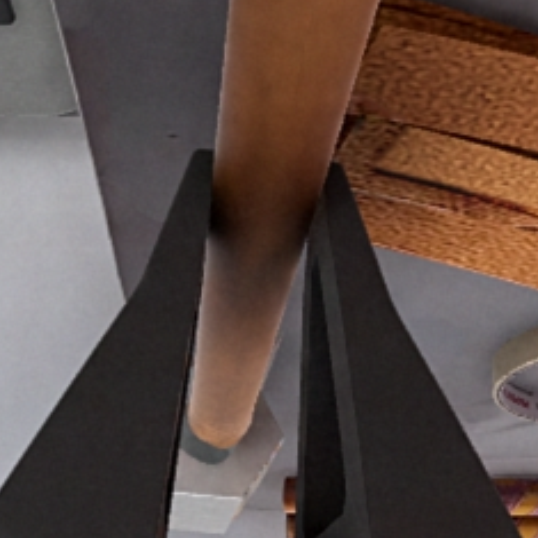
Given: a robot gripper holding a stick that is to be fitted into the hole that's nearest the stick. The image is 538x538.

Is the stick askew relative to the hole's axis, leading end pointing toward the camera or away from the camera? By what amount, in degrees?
0°
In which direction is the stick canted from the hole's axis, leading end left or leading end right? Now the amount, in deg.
right, 1°
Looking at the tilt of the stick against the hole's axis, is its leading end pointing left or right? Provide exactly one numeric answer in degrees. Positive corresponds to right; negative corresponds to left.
1
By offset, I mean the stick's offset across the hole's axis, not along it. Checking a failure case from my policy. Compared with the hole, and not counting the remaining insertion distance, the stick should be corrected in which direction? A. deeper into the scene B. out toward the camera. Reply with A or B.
B
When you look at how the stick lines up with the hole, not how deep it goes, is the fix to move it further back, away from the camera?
No
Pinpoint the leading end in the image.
(219, 417)
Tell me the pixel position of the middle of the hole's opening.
(208, 430)
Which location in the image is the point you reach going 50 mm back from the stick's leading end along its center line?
(231, 357)
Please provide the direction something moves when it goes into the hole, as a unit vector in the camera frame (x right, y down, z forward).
[-0.07, 0.31, 0.95]
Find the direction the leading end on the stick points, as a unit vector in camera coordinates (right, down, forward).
[-0.05, 0.31, 0.95]
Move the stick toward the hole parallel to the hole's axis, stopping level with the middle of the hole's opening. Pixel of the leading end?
(219, 419)
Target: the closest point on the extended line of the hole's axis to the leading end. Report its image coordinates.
(208, 428)
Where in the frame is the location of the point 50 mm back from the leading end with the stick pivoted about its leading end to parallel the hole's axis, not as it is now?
(236, 357)
